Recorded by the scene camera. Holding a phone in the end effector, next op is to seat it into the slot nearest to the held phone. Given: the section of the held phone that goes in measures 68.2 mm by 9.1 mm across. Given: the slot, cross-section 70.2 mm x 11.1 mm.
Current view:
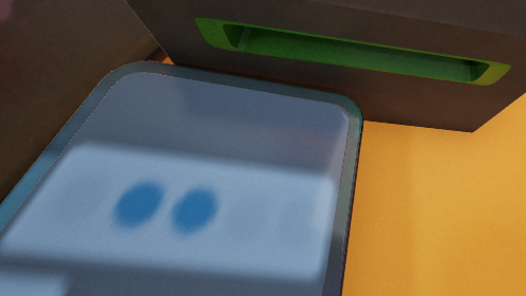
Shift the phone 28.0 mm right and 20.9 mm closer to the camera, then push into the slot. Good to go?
Not yet. Tilt the phone's tail end 3.6° right and 6.7° farther from the camera, pivoting on its leading end. Then make that move, and slide it straight in.
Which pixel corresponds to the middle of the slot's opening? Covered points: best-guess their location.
(363, 56)
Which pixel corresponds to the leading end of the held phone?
(252, 84)
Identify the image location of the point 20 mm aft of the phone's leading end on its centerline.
(226, 147)
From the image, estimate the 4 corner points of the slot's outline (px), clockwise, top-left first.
(220, 22), (492, 63), (474, 82), (231, 48)
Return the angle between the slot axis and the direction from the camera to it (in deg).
56.2
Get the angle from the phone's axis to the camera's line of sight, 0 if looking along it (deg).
59.1
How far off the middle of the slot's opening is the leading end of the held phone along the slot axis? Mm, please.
4.4 mm
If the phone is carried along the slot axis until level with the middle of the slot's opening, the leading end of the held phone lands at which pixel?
(256, 71)
